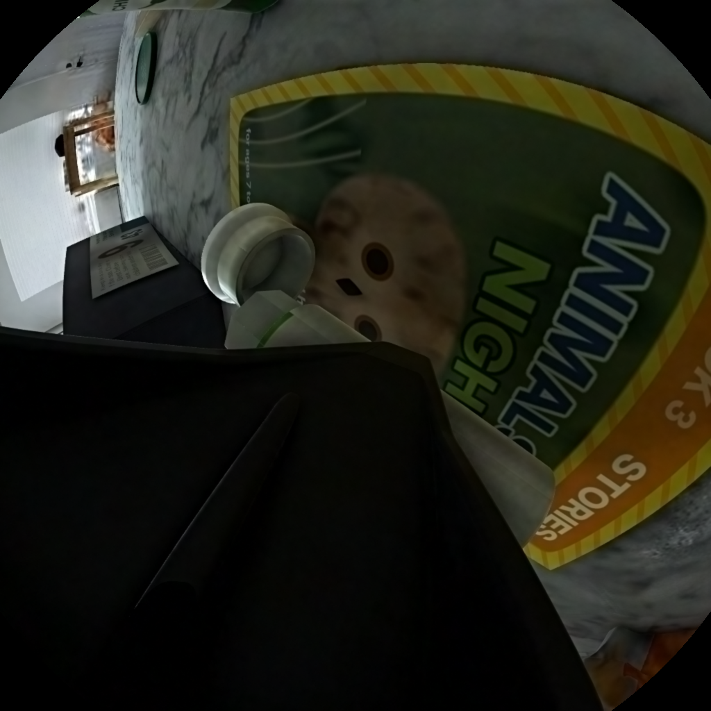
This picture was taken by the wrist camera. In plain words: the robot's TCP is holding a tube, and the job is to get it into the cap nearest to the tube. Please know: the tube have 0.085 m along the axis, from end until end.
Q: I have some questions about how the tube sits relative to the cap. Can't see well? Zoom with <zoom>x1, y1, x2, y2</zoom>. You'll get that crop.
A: <zoom>140, 220, 400, 480</zoom>
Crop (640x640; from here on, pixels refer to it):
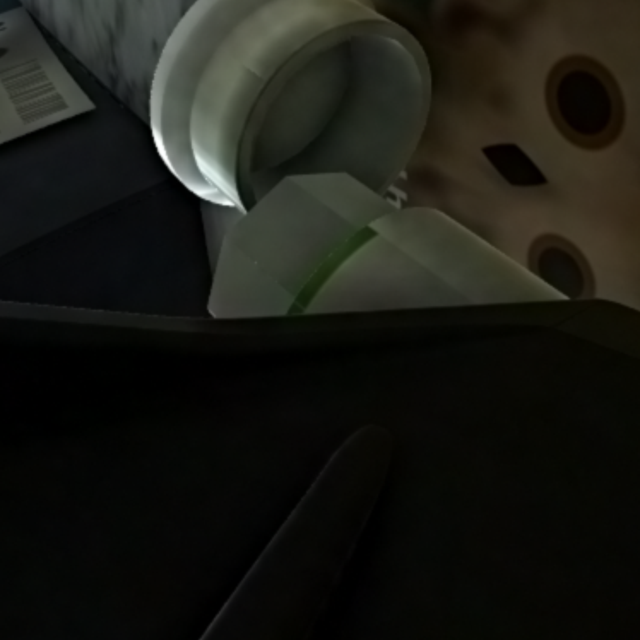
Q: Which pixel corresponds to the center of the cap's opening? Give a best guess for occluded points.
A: [341, 134]
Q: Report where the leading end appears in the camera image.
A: [290, 258]
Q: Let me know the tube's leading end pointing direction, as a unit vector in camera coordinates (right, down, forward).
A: [-0.77, -0.55, 0.33]
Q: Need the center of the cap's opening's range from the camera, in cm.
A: 8.9 cm
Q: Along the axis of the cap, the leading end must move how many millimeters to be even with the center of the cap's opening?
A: 4 mm
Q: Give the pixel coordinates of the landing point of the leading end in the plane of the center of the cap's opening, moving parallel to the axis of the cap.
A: [273, 243]
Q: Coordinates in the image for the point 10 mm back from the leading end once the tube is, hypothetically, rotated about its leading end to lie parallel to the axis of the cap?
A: [341, 306]
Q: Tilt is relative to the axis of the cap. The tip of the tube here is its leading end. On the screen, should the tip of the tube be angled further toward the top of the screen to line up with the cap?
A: Yes
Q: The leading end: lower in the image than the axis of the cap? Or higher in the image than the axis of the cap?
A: Lower
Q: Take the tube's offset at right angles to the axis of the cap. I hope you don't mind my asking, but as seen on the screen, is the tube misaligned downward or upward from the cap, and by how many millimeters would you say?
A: Downward, 15 mm
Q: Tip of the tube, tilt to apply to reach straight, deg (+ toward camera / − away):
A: -1.8°
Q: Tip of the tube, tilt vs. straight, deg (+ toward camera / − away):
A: 1.8°
